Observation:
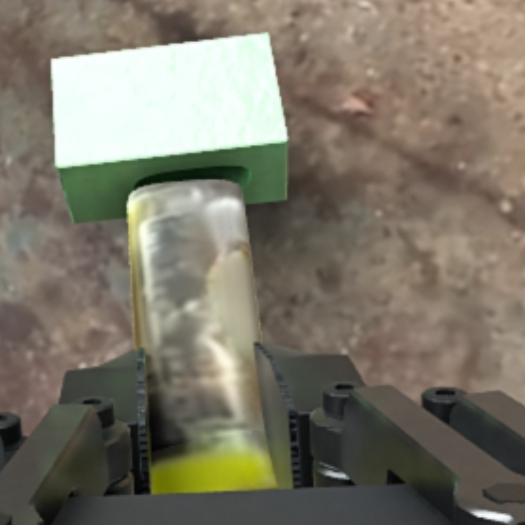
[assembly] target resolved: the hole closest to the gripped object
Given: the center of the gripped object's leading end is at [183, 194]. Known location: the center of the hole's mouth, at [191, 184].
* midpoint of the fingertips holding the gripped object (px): [198, 359]
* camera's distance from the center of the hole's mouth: 25.5 cm
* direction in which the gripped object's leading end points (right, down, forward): [-0.03, -0.72, 0.69]
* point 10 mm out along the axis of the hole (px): [196, 225]
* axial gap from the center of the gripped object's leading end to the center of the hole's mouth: 3 mm
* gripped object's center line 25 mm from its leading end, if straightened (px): [196, 302]
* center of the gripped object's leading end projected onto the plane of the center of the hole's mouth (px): [182, 184]
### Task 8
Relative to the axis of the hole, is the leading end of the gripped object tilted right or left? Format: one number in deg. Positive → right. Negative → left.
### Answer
+1
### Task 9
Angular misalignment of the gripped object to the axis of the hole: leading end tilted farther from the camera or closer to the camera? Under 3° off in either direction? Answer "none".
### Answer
farther
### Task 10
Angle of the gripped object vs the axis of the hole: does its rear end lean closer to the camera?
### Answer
yes
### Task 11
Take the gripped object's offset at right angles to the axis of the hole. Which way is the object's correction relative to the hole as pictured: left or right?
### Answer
Right
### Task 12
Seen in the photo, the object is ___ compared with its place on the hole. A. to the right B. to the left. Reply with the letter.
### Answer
B
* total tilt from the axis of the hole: 7°
